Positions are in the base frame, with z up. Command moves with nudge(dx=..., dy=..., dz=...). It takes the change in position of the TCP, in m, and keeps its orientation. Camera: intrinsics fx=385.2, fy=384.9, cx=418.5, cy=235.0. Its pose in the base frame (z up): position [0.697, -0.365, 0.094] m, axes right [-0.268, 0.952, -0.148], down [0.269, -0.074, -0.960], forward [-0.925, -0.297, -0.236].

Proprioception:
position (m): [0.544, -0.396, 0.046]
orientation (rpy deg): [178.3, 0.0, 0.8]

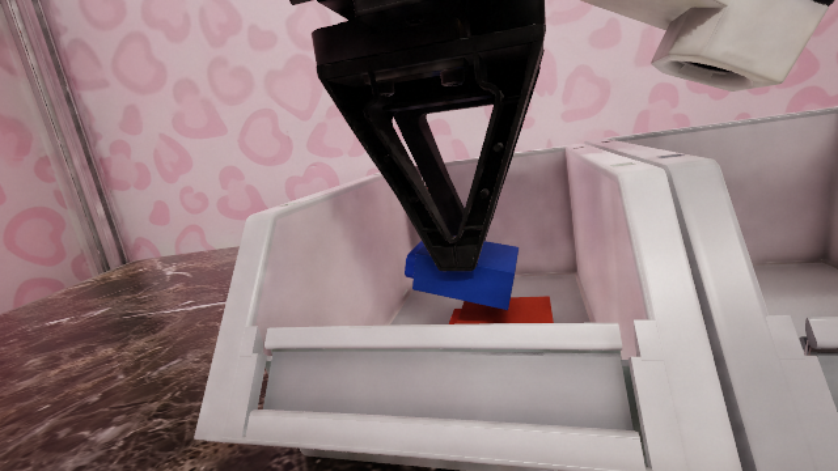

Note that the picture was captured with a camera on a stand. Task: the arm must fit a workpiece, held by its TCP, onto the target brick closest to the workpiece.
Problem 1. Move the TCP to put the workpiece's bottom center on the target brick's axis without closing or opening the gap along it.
nudge(dx=0.001, dy=0.015, dz=0.000)
